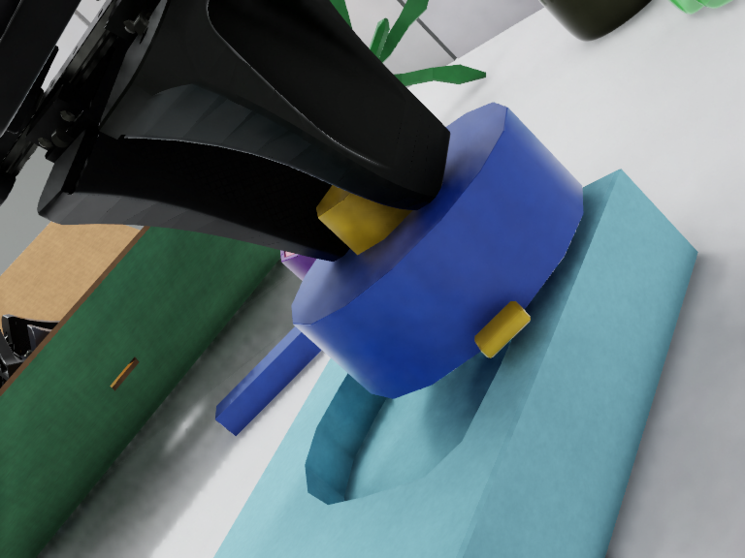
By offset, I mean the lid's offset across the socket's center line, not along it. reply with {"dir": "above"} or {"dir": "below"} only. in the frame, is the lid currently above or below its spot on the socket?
{"dir": "above"}

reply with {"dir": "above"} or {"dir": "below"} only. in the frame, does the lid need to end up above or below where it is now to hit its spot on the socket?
{"dir": "below"}

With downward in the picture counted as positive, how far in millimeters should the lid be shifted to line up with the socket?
+26.6 mm
